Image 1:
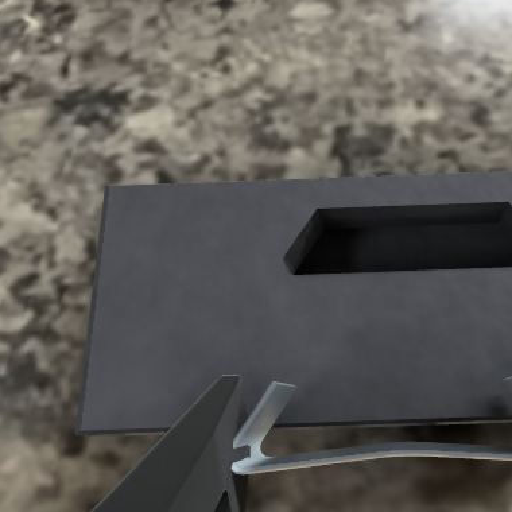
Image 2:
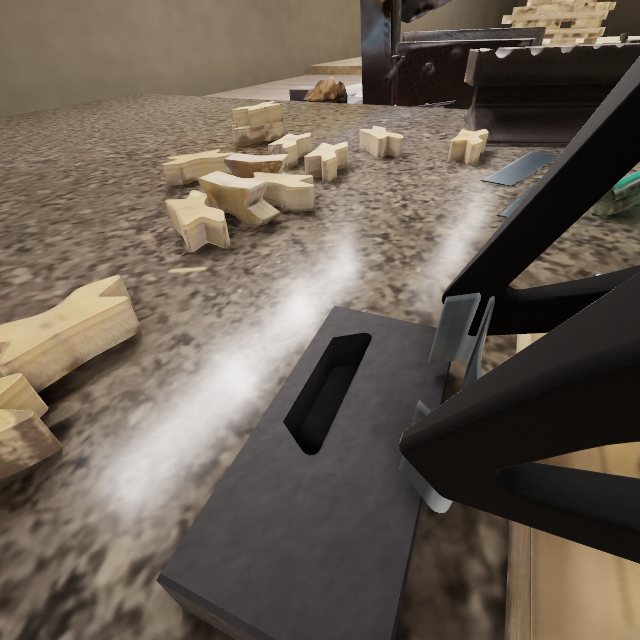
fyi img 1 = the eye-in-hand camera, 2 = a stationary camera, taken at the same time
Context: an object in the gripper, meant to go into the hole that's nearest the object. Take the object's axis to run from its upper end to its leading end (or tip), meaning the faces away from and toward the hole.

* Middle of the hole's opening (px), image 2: (329, 380)
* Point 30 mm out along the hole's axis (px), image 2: (327, 294)
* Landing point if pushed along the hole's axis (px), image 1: (400, 419)
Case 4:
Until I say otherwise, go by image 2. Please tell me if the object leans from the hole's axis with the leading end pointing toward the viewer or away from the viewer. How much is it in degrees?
0°
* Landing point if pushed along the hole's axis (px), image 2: (436, 423)
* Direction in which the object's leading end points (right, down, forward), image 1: [0.01, 0.35, 0.94]
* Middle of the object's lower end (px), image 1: (401, 418)
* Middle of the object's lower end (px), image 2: (437, 416)
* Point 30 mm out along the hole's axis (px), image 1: (418, 183)
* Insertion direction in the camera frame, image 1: [0.02, 0.40, 0.92]
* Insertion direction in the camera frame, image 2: [0.04, 0.78, 0.62]
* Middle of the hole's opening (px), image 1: (414, 237)
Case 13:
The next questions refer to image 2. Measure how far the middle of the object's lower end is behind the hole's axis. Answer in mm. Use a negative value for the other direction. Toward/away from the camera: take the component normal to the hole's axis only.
-9.6
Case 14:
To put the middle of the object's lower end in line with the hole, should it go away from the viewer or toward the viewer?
Away
